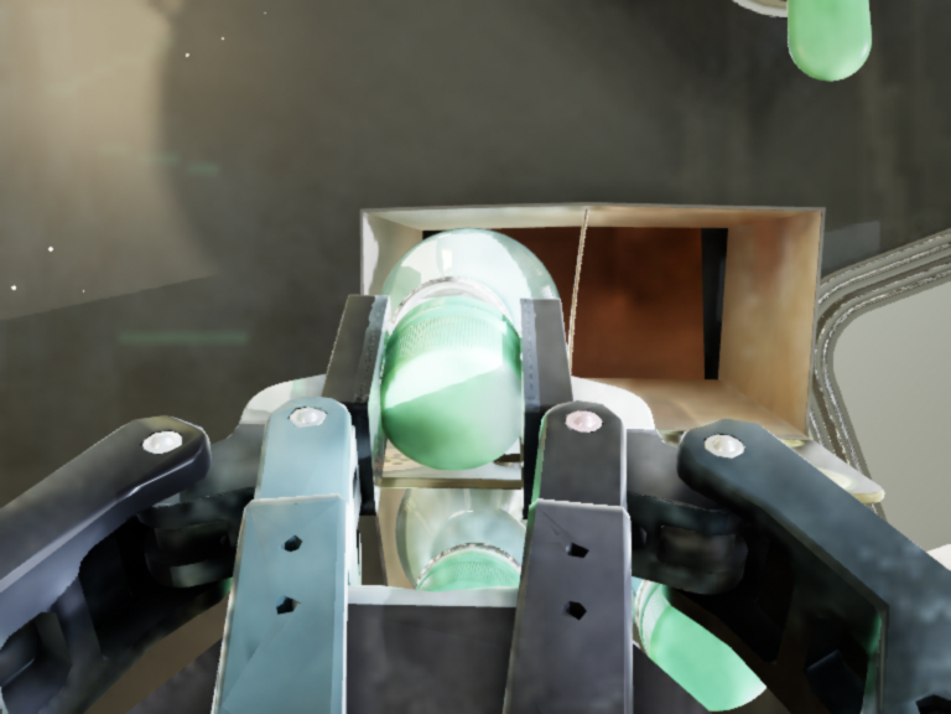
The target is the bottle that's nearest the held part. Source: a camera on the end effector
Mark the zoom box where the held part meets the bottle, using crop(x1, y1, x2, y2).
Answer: crop(300, 220, 570, 490)
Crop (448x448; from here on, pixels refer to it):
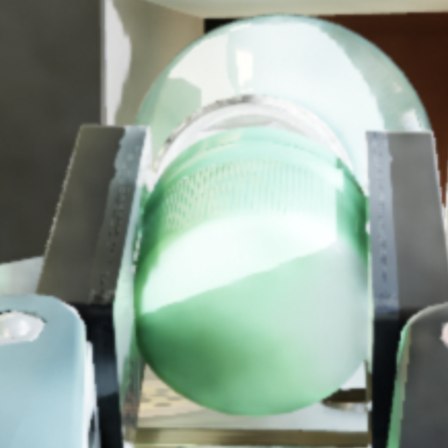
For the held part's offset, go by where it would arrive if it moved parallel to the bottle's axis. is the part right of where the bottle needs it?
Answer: yes
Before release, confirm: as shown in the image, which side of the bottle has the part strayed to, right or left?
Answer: Right
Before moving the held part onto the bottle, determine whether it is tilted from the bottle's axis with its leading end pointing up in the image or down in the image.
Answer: Up
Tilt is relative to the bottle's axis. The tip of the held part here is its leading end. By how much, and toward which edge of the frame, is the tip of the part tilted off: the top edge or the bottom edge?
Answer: 24.9° toward the top edge
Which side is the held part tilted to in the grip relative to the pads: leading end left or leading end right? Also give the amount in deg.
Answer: Right, 0.2°
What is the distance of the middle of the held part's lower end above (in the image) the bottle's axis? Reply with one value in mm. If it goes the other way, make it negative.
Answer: -0.6
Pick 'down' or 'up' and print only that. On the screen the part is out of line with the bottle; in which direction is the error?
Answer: down
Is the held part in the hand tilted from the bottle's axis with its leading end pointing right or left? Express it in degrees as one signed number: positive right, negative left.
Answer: -2.3
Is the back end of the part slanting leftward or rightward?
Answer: It slants rightward.
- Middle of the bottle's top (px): x=239, y=213
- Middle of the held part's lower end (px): x=258, y=225
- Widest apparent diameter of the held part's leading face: 225 px
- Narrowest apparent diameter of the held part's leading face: 192 px
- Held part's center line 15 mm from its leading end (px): x=253, y=301
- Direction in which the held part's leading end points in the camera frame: [0.02, -0.52, 0.86]
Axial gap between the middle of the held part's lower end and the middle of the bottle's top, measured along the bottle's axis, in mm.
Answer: Unclear when looking along the axis: probably 0 to 12 mm. A side view would settle it.
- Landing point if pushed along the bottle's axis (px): x=263, y=219
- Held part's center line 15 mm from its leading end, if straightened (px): x=246, y=241
